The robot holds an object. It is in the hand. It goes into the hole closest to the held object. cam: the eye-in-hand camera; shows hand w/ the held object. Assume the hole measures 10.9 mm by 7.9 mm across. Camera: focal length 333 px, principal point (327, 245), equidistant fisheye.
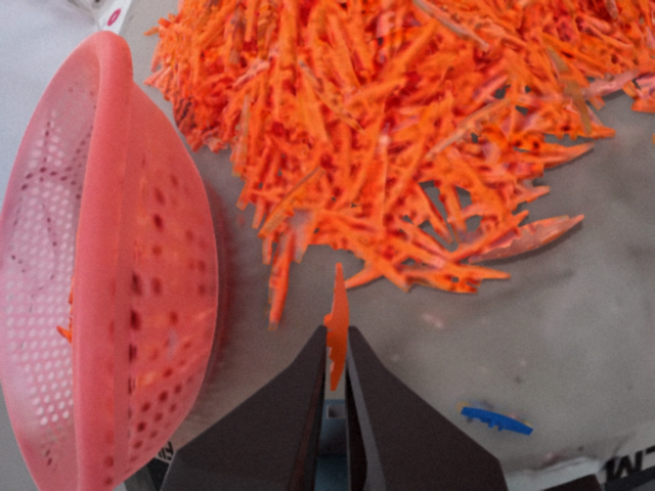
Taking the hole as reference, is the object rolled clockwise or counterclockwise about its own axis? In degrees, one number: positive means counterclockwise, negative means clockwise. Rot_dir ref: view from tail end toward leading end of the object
1.0

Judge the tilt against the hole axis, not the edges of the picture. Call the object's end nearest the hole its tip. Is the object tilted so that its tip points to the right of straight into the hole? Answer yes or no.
no

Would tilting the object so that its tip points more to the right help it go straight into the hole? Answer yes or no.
yes

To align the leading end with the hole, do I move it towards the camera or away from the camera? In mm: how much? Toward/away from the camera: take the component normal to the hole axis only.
0 mm
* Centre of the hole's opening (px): (341, 411)
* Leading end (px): (333, 386)
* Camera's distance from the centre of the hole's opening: 13.7 cm
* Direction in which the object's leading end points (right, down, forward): [-0.05, 0.98, 0.22]
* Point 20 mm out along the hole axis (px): (341, 371)
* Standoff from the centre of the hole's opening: 13 mm
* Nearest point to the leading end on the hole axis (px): (341, 386)
